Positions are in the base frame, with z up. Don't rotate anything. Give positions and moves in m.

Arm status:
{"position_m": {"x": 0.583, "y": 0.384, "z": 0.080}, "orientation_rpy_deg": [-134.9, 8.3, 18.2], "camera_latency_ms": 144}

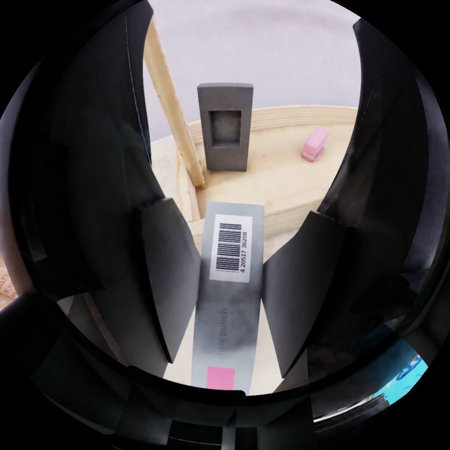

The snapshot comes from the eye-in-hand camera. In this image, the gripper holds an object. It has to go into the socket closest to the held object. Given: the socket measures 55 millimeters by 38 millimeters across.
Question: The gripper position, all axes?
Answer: {"x": 0.583, "y": 0.384, "z": 0.080}

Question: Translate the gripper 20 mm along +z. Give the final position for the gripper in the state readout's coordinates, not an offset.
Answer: {"x": 0.583, "y": 0.384, "z": 0.100}
